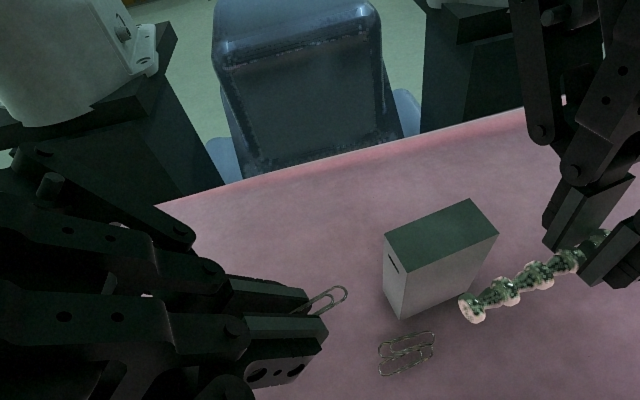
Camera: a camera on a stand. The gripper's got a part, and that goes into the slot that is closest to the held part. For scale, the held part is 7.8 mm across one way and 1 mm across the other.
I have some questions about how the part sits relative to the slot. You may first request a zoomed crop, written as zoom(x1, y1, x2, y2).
zoom(280, 190, 440, 350)
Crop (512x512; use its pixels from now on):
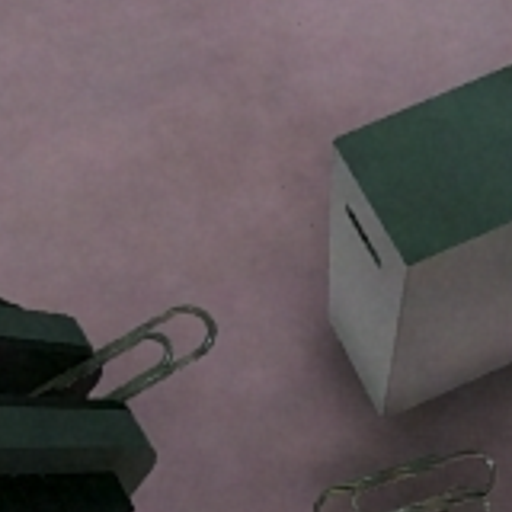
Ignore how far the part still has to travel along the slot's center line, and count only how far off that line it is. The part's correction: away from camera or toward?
Away from the camera.
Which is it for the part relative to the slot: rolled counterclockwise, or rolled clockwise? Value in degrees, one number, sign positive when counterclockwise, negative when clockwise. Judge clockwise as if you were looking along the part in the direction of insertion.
15
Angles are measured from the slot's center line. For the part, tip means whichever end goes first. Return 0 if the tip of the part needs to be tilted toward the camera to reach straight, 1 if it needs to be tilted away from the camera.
0
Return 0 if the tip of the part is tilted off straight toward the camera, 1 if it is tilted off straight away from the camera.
1
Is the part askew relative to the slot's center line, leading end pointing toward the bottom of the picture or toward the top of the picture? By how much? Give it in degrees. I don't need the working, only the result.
6° up
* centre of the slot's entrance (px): [363, 236]
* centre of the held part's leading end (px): [211, 316]
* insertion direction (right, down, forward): [0.92, -0.37, 0.11]
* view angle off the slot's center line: 77°
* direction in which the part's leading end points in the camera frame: [0.87, -0.43, 0.26]
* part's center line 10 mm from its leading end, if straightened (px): [135, 349]
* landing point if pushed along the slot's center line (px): [380, 244]
